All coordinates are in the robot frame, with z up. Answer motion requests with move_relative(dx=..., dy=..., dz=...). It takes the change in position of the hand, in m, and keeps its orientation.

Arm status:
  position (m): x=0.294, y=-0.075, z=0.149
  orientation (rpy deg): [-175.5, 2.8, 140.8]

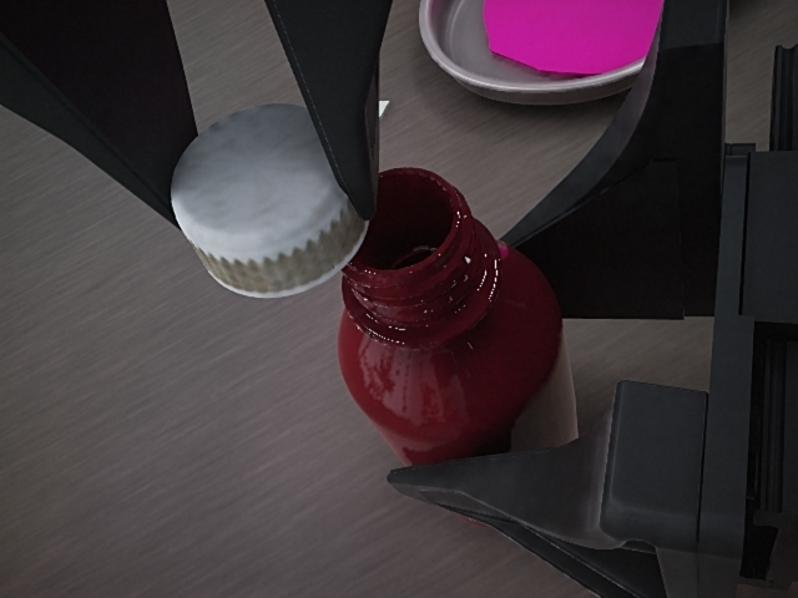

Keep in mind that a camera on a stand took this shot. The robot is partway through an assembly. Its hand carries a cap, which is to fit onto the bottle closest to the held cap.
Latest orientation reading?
[-175.5, 2.8, 140.8]
